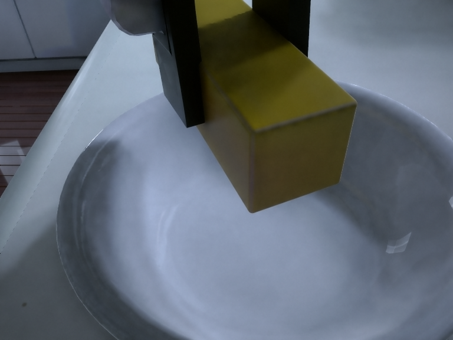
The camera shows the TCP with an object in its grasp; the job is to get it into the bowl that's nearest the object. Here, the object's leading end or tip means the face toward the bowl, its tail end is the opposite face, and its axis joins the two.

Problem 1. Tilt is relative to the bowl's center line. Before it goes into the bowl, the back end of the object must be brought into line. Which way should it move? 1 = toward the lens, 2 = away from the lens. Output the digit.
2
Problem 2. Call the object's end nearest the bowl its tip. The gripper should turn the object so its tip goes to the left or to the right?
So the tip goes to the right.
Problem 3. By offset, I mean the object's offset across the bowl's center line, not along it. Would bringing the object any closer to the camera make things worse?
No
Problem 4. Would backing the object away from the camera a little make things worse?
Yes
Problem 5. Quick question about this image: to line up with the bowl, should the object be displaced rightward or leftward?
It should be displaced rightward.
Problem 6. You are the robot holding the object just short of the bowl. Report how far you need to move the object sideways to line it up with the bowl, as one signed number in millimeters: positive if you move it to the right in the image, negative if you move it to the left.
+11.3 mm
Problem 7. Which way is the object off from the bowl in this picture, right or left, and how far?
Left, 11.3 mm
